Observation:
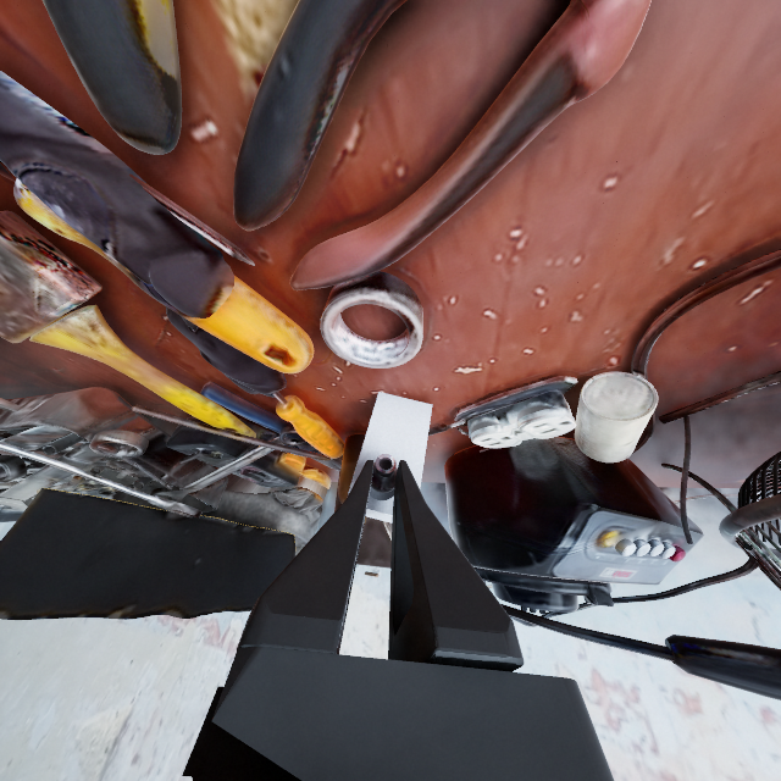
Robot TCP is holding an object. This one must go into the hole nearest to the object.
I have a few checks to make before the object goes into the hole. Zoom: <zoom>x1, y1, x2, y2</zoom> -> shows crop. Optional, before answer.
<zoom>320, 410, 450, 540</zoom>
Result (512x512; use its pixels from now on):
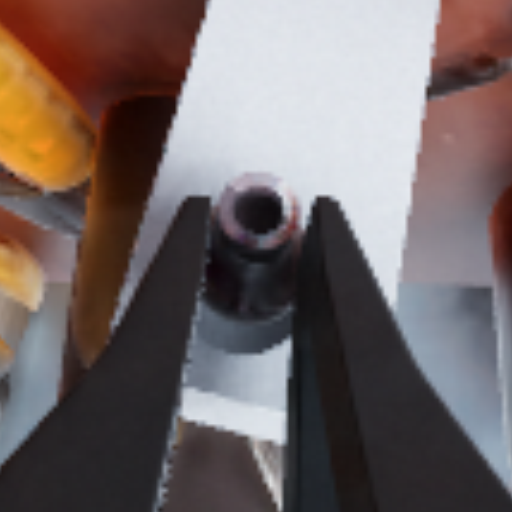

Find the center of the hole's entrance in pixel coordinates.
(242, 288)

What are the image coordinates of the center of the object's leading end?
(248, 270)

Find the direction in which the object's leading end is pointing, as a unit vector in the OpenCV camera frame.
[-0.10, 0.58, 0.81]

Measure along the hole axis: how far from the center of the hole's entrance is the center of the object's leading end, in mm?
Hard to tell from nearly end-on: about 0 to 12 mm. A look from the side would help.

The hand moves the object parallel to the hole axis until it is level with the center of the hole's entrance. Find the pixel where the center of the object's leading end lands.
(246, 276)

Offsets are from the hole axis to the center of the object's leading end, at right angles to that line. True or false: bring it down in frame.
True

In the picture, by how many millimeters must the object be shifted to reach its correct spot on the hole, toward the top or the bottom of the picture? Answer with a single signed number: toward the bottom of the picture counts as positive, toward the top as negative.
+1.7 mm
